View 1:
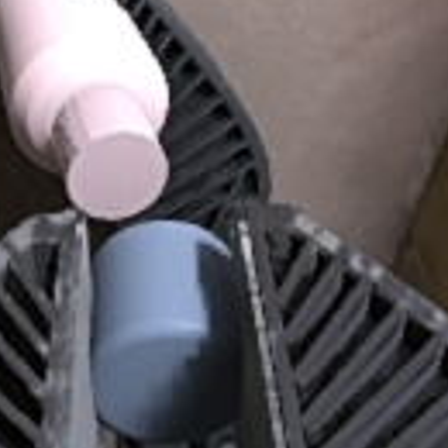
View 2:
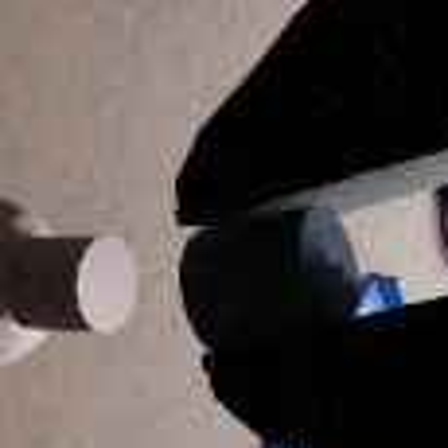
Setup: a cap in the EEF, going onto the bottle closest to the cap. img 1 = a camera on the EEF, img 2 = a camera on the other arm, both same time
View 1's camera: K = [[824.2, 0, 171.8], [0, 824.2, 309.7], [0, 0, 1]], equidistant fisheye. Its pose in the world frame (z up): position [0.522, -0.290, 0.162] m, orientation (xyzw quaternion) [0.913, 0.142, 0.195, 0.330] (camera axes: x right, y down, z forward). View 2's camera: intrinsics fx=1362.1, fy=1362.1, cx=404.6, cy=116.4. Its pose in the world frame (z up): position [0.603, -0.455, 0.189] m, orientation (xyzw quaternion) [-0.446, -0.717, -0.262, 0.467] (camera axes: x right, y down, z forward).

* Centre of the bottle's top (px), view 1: (118, 177)
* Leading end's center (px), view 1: (162, 279)
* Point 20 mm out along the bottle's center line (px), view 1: (164, 292)
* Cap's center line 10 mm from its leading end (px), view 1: (166, 350)
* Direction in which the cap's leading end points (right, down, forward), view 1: [-0.04, -0.66, 0.75]
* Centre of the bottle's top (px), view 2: (108, 283)
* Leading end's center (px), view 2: (214, 294)
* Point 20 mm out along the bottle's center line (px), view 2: (251, 285)
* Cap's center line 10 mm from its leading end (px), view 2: (290, 274)
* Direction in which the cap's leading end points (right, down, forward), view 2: [-0.89, 0.26, 0.37]
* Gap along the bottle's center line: 16.2 mm
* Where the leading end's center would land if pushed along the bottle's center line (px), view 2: (98, 292)
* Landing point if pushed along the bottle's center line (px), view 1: (126, 189)

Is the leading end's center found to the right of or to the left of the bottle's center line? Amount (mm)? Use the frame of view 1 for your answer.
0.4 mm right

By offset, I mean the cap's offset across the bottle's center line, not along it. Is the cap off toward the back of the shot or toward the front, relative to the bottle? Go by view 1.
Toward the back

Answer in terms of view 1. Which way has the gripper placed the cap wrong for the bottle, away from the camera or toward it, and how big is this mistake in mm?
Away from the camera, 2.0 mm.

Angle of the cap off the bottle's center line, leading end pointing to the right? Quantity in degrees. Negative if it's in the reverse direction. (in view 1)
12

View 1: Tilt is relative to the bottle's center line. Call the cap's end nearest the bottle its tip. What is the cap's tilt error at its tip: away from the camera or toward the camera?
The tip is off by 5° away from the camera.

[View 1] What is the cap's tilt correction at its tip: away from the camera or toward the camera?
The tip needs 5° toward the camera.

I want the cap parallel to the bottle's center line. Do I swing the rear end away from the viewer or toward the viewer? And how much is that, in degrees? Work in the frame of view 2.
1° toward

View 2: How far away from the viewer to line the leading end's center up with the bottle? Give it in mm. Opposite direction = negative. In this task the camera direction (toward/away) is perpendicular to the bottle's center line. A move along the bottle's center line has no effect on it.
1.7

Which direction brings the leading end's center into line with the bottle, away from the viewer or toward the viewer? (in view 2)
Away
